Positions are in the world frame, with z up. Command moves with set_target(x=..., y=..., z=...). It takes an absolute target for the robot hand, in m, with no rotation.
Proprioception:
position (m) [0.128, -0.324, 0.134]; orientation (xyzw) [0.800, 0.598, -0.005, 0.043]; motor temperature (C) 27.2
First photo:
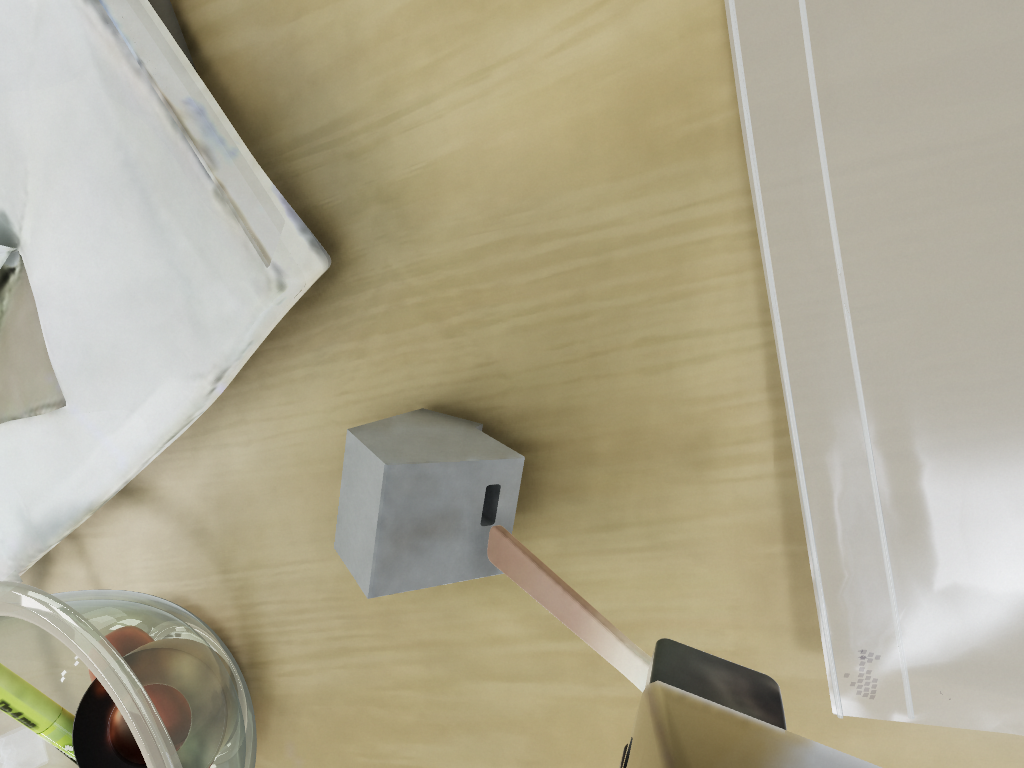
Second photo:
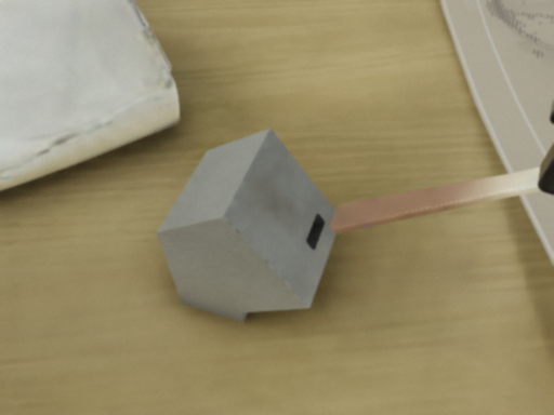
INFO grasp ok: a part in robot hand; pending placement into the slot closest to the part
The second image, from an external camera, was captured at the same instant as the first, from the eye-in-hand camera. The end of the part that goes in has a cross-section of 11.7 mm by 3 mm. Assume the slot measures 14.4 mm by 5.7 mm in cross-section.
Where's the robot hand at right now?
[0.128, -0.324, 0.134]
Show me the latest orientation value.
[0.800, 0.598, -0.005, 0.043]
